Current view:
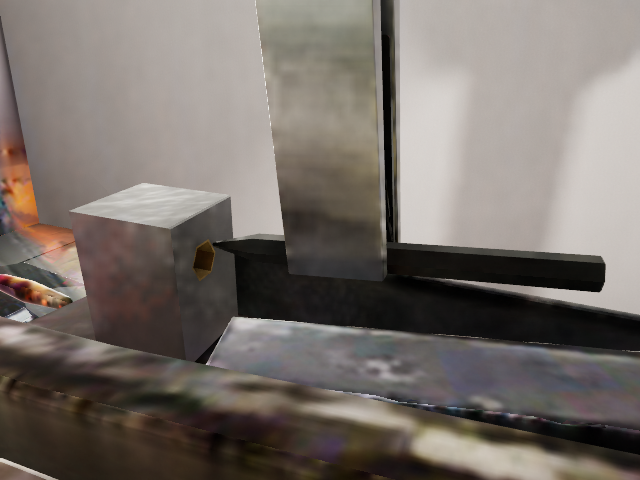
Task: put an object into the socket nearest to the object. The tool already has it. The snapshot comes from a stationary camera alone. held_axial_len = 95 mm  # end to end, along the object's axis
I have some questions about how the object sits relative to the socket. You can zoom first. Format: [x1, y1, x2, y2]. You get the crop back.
[160, 180, 300, 320]
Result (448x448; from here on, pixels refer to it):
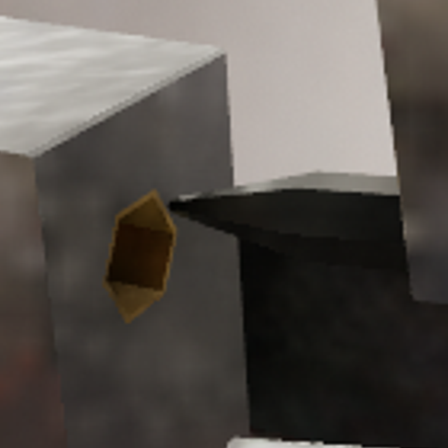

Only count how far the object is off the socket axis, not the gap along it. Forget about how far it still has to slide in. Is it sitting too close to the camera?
No

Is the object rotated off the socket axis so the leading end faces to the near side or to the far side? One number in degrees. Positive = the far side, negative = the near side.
2

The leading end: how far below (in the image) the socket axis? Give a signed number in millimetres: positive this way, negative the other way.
-4.8

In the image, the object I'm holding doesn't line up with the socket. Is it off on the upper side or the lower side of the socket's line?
upper
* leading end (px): (170, 205)
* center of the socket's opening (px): (141, 256)
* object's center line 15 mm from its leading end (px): (322, 217)
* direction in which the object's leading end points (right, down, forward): [-0.94, -0.06, 0.34]
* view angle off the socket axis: 58°
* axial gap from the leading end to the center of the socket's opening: 0.8 mm
